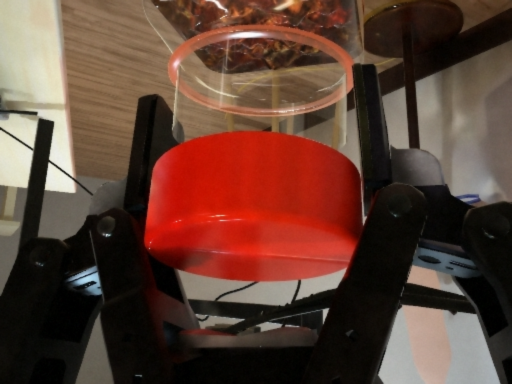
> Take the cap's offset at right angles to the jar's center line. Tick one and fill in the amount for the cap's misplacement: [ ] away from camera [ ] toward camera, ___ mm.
Toward camera, 4.9 mm
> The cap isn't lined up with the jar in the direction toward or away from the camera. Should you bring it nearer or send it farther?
Farther
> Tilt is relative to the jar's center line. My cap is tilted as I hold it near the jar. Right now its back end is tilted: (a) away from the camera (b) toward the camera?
b
